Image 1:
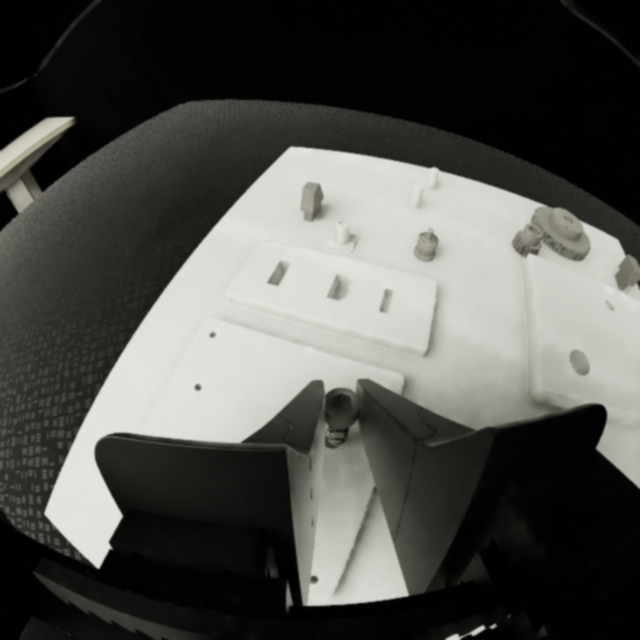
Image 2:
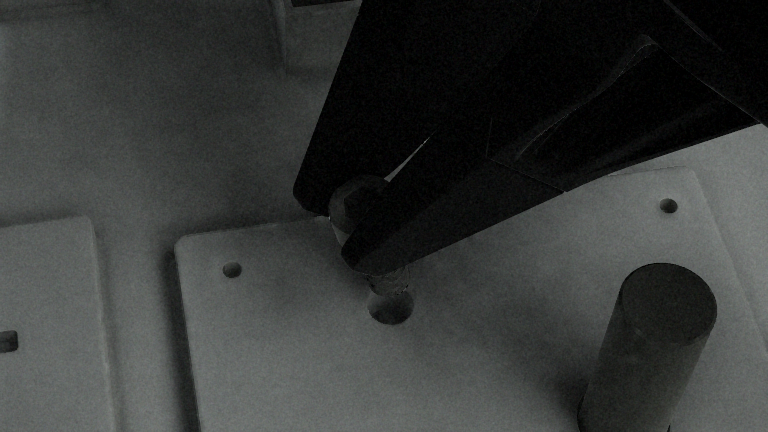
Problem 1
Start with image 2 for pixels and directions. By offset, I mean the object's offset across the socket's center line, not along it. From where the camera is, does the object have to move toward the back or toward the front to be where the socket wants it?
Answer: front
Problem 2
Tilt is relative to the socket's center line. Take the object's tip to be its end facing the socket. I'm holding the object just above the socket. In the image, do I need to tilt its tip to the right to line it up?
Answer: No
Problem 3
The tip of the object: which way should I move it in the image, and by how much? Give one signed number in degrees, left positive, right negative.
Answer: 12°
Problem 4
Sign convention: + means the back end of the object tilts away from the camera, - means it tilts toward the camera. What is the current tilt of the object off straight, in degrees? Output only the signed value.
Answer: -5
